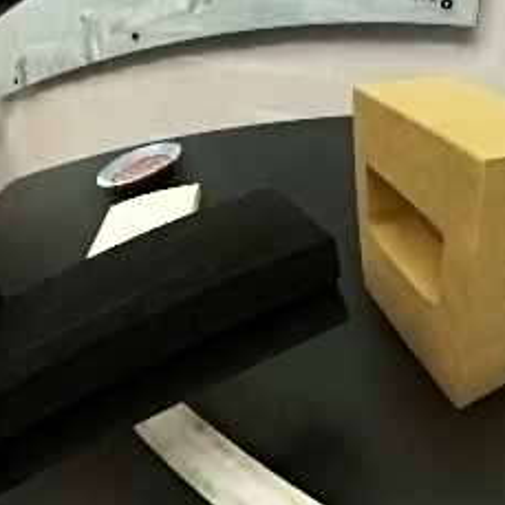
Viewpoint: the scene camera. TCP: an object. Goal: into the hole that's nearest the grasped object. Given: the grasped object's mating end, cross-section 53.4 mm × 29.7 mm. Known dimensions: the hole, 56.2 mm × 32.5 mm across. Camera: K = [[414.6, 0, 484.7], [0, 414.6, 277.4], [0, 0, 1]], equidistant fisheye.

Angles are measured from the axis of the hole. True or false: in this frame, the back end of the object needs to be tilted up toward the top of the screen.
True
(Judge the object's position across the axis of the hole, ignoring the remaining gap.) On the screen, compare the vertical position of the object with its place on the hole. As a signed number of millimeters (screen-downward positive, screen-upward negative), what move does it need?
+4 mm
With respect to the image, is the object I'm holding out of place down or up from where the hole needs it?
up
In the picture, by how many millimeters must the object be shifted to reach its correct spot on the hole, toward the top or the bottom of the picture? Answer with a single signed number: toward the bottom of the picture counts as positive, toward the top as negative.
+4 mm
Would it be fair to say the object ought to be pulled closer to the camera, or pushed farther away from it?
pushed
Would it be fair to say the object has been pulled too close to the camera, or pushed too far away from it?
pulled
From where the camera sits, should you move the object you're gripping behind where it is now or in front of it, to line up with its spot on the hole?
Behind
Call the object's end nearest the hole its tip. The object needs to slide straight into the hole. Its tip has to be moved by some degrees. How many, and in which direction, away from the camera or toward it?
6 degrees, toward the camera.
